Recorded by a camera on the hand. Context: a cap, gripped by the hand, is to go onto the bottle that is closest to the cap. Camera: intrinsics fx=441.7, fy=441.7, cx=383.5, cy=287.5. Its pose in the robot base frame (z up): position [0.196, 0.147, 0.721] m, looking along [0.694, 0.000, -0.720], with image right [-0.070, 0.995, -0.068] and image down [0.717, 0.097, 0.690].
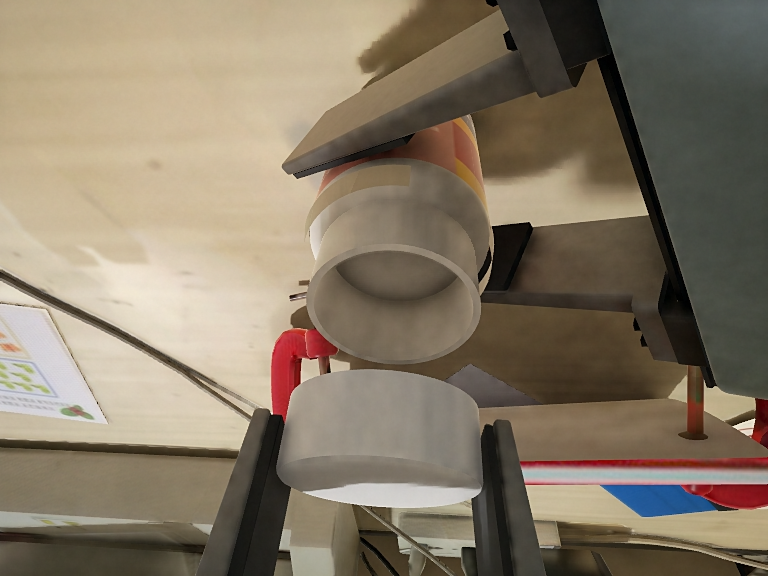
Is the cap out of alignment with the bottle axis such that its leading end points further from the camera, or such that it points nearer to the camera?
Nearer
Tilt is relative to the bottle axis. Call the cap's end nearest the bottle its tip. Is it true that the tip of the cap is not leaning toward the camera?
No
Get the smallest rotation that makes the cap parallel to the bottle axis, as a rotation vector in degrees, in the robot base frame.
[1, -9, 0]
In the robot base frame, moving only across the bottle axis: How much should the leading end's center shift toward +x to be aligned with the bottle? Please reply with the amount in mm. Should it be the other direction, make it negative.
-24.6
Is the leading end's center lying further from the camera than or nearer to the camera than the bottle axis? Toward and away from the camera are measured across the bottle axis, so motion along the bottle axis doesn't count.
Further
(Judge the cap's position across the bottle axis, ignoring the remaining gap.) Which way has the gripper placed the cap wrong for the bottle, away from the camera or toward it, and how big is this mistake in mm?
Away from the camera, 24.6 mm.
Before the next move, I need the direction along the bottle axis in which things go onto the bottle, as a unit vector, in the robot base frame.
[0.00, 0.00, -1.00]
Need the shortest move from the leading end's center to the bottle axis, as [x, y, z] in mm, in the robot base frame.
[-24.6, -0.3, 0.0]
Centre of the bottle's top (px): (392, 312)
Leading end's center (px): (383, 411)
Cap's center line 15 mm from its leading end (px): (379, 467)
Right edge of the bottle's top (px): (480, 319)
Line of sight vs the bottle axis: 47°
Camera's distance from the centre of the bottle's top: 11.8 cm
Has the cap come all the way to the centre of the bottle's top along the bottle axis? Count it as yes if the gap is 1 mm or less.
No
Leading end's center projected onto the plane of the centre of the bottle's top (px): (386, 367)
